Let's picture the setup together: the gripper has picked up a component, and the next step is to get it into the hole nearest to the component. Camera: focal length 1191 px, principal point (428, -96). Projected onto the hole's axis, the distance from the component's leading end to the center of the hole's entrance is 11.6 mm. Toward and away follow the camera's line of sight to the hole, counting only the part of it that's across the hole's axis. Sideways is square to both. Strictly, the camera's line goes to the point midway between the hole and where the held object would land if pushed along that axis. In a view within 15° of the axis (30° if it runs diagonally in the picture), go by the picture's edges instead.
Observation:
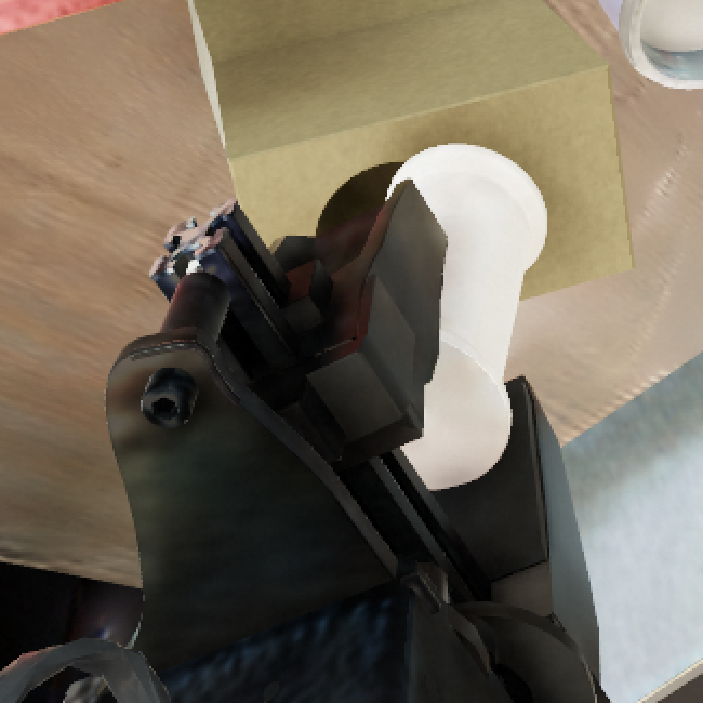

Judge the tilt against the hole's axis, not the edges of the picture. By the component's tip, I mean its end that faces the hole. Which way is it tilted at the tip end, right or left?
right
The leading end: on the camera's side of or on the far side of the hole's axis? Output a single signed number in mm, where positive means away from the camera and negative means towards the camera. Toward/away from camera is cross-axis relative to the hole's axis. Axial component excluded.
-4
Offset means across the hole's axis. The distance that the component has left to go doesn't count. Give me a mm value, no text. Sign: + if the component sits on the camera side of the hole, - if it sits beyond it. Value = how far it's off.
4
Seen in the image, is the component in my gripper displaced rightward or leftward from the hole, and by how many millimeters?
Rightward, 14 mm
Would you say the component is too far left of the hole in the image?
No
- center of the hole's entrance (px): (393, 235)
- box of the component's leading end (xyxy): [388, 143, 547, 280]
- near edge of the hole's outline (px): (361, 171)
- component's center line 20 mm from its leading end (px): (446, 282)
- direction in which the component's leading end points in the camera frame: [0.20, -0.36, 0.91]
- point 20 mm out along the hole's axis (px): (415, 289)
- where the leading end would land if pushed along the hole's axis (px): (451, 185)
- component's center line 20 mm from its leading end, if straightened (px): (497, 268)
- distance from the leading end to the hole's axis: 15 mm
